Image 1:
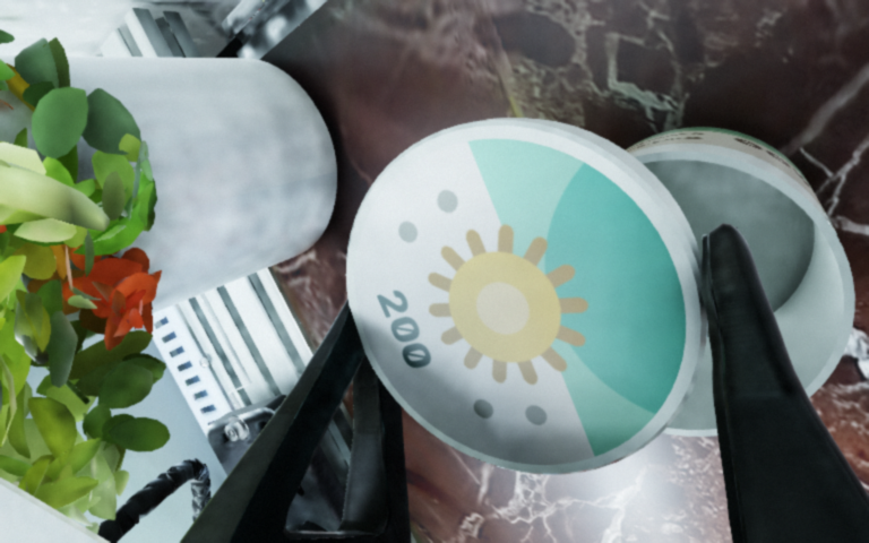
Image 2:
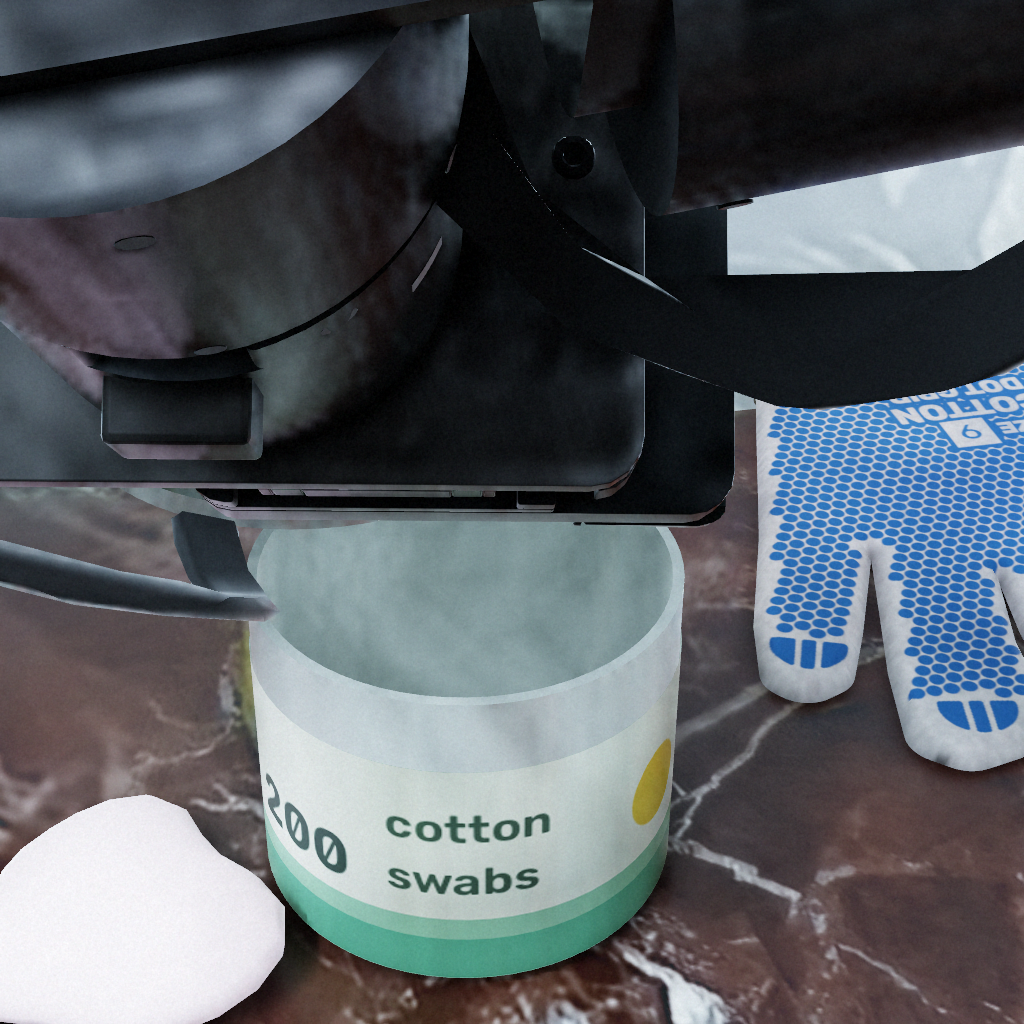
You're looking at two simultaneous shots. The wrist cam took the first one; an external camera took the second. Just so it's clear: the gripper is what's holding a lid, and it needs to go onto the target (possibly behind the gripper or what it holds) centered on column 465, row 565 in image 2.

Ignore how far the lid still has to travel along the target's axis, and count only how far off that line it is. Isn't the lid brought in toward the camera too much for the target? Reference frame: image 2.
No
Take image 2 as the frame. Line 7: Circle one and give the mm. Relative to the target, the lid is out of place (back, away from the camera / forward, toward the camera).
Back, away from the camera, 18.0 mm
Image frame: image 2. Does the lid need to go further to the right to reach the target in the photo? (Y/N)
Y
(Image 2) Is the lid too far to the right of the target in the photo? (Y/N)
N
